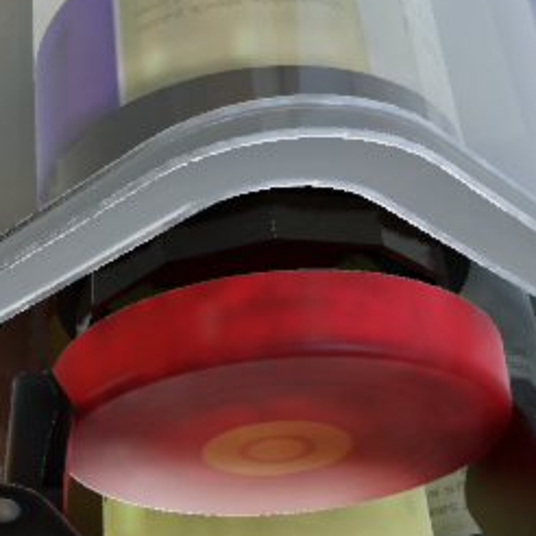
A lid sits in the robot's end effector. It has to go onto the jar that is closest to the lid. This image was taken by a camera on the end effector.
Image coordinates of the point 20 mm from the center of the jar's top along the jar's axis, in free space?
[278, 462]
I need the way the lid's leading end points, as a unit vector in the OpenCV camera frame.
[-0.01, -0.90, 0.44]
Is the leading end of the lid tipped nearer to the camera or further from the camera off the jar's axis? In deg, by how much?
0°
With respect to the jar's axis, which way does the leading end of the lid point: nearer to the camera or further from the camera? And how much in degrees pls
0°
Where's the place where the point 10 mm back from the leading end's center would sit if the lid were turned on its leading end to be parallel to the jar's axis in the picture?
[276, 442]
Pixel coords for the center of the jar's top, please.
[264, 340]
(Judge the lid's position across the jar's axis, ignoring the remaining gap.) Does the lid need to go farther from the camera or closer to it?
Farther from the camera, by 6.1 mm.
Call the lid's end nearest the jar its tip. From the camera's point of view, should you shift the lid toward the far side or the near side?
The far side
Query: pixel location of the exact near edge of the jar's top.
[253, 243]
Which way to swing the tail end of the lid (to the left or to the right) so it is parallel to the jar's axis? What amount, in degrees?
right, 1°
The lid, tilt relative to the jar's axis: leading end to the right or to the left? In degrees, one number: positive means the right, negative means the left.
+1
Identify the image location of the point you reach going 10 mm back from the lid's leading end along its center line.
[276, 442]
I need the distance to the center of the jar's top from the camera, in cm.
17.6 cm
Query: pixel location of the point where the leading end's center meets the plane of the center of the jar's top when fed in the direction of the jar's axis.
[263, 322]
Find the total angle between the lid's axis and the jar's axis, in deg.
1°
